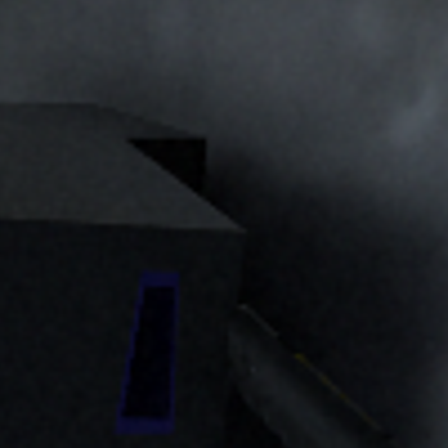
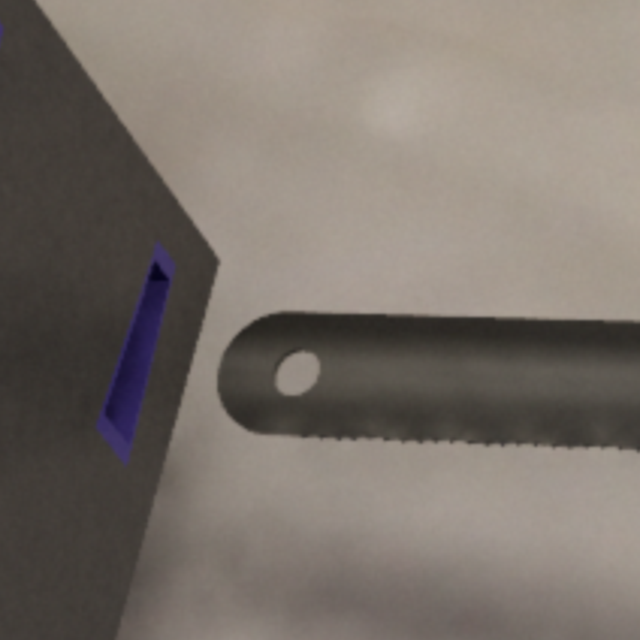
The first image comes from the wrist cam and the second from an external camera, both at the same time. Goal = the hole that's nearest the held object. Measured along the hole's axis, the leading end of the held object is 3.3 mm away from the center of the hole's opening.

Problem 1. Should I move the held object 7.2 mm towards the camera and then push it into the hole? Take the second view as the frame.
Yes. It's already straight, so go ahead.
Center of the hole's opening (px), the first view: x=156, y=353
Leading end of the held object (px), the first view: x=232, y=341
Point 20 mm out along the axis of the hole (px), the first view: x=206, y=405
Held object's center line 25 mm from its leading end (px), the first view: x=302, y=409
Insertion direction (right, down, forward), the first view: [-0.47, -0.24, 0.85]
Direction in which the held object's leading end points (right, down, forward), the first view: [-0.46, -0.25, 0.85]
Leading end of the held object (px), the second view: x=220, y=371
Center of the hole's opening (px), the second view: x=141, y=352
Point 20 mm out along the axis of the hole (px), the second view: x=375, y=357
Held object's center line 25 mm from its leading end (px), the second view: x=511, y=380
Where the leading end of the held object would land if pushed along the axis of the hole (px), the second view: x=182, y=370
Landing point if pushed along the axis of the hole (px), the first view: x=223, y=333
